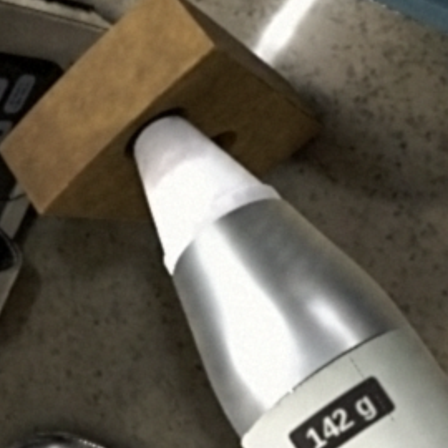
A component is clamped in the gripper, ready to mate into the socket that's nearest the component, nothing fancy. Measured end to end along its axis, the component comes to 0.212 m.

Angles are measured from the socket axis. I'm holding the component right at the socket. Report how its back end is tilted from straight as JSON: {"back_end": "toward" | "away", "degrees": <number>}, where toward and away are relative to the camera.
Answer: {"back_end": "toward", "degrees": 9}
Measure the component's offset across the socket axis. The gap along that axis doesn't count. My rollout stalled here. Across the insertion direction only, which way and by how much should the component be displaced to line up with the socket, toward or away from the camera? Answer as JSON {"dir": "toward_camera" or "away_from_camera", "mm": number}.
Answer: {"dir": "away_from_camera", "mm": 5.5}
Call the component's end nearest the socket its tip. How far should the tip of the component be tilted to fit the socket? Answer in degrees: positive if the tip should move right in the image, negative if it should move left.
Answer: -2°
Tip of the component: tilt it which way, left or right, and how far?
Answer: 2° to the left
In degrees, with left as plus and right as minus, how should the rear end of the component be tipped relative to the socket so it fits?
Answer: -2°
